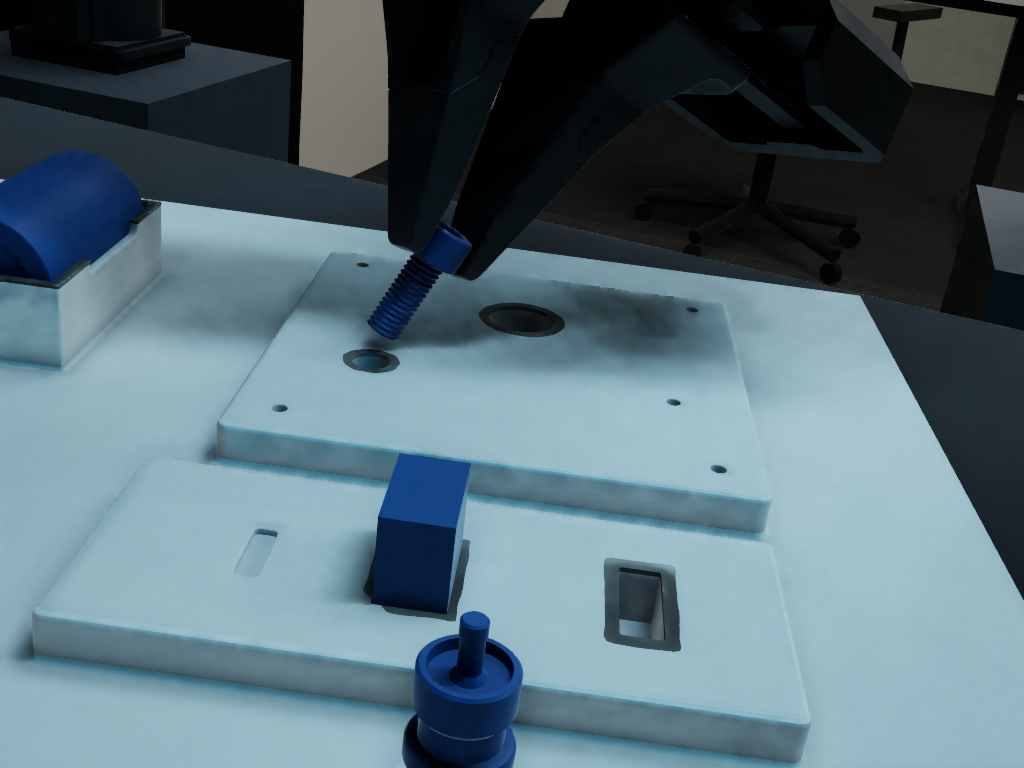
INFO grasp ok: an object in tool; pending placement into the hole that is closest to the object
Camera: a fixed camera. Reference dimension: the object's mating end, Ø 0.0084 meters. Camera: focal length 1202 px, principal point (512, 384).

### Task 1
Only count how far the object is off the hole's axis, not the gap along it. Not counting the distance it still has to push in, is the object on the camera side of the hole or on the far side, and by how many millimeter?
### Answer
On the far side, 8.1 mm.

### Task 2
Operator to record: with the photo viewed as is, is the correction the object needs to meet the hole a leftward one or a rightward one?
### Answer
Leftward

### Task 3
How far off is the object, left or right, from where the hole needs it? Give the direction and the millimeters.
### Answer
1.9 mm right

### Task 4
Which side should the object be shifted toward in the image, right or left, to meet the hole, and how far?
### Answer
Left, 1.9 mm

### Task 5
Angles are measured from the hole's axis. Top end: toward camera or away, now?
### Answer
away

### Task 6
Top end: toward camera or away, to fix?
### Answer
toward

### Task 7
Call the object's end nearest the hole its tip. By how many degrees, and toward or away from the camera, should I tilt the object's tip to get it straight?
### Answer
6.4 degrees, away from the camera.

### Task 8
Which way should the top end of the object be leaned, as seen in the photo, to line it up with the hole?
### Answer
Left

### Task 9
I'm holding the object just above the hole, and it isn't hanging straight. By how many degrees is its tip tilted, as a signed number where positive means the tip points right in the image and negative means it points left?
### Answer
-28.6°
